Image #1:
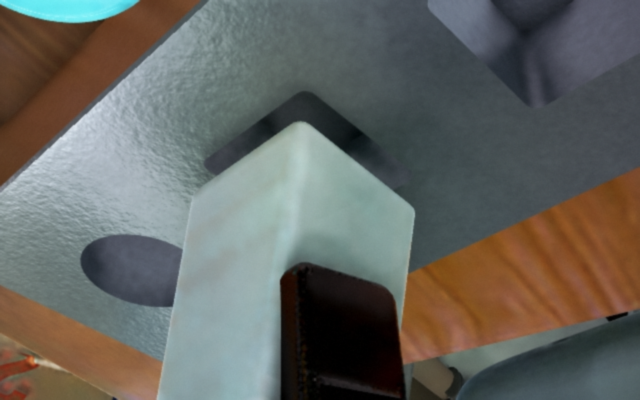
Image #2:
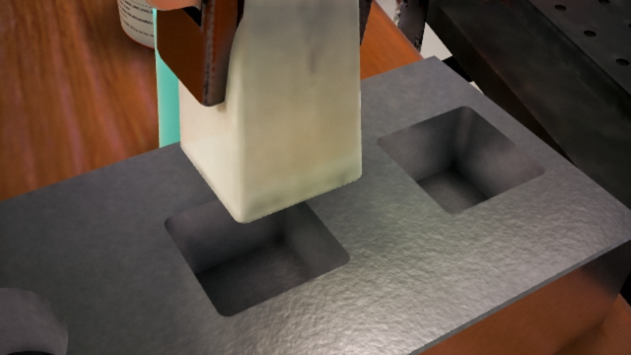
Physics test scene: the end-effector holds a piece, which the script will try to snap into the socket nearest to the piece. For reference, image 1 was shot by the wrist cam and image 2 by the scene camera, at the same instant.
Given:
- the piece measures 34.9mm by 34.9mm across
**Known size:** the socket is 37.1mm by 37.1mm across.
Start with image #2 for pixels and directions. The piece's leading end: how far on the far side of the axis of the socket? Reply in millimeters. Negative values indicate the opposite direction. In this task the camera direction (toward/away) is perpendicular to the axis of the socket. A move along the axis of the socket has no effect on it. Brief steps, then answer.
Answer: Image #2: leading end at (269, 162), socket at (255, 240)
Image #1: leading end at (303, 200), socket at (307, 170)
Let g be the gap along the axis, d the offset away from image #2's camera, and s the offset to the right in image #2
s ≈ 4.0 mm
In image #2 it looks 19.5 mm out along the axis: 0.67 g + 0.74 d - 0.01 s = 19.5
In image #1 it looks 6.6 mm out along the axis: 0.74 g - 0.62 d - 0.26 s = 6.6
Solving: g = 18.5 mm, d = 9.7 mm
=> 9.7
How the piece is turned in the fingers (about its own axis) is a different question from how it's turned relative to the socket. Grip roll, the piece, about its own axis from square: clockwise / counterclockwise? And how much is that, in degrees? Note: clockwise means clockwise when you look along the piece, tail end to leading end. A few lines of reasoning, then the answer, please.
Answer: Across its leading end, its midline runs from (206, 185) to (327, 141)
Square in the fingers, that would run from (211, 190) to (323, 137)
So it's rolled about 7° clockwise
=> 7 degrees clockwise
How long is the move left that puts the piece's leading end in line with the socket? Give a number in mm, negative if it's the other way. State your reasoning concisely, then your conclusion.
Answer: Leading end at (269, 162), socket at (255, 240)
Gap along the axis ≈ 18.3 mm
Pushed straight in, it lands at (270, 212)
Its miss has a component of 15.1 px right
Scale that way ≈ 3.78 px/mm
Offset = 15.1 / 3.78 = 4.0 mm
=> 4.0
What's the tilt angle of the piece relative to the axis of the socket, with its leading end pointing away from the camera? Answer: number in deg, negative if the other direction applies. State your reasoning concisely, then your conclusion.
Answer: If it were straight, the piece would be seen about 48° from end-on
It's seen about 50° from end-on
Its tail end leans 50 - 48 = 2° farther from the camera, so its leading end points closer to the camera
=> -2
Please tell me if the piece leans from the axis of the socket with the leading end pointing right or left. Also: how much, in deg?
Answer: 1 degree right
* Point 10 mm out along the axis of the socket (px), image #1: (303, 202)
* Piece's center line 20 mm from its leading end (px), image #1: (291, 277)
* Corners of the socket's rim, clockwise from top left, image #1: (198, 164), (305, 86), (417, 176), (309, 236)
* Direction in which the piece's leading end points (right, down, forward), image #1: [0.10, -0.74, 0.66]
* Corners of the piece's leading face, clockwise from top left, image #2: (178, 146), (294, 107), (365, 178), (239, 228)
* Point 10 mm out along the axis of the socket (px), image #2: (254, 213)
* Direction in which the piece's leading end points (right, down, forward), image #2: [-0.02, 0.76, 0.65]
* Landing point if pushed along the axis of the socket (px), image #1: (310, 139)
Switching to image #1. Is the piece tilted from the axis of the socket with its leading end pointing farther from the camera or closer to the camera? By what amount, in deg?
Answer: 2 degrees farther
